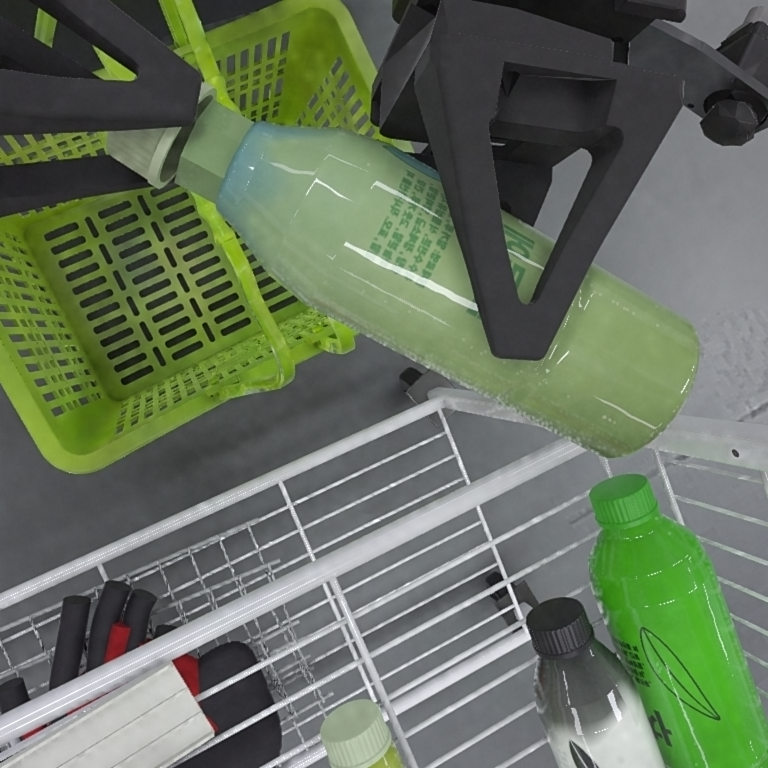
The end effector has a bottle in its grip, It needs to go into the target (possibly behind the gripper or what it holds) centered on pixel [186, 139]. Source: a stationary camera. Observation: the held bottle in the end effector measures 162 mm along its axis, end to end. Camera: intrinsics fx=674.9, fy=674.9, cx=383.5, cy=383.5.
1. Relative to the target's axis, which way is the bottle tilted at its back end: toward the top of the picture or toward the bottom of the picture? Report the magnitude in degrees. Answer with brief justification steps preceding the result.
Leading end at (195, 143)
50 mm back along its center line: (351, 229)
If it were straight, that would be at (344, 242)
The difference has a component of 15.6 px toward the top of the picture
At about 3.37 px/mm, that's 15.6 / 3.37 = 4.6 mm
Its back end leans asin(4.6 / 50) = 5° that way, so its leading end points toward the bottom of the picture
So: Up, 5 degrees
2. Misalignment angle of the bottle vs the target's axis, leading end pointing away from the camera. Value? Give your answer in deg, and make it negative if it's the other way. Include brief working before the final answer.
If it were straight, the bottle would be seen about 81° from end-on
It's seen about 80° from end-on
Its back end leans 81 - 80 = 1° nearer to the camera, so its leading end points further from the camera
So: 1
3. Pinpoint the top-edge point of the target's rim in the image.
(212, 94)
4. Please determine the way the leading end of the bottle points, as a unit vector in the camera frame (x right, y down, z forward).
[-0.87, -0.44, -0.21]
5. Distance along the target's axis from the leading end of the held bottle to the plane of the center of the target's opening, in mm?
2.8 mm
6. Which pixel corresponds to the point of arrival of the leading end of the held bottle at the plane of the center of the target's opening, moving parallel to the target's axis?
(187, 137)
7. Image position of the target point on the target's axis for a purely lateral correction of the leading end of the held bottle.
(195, 144)
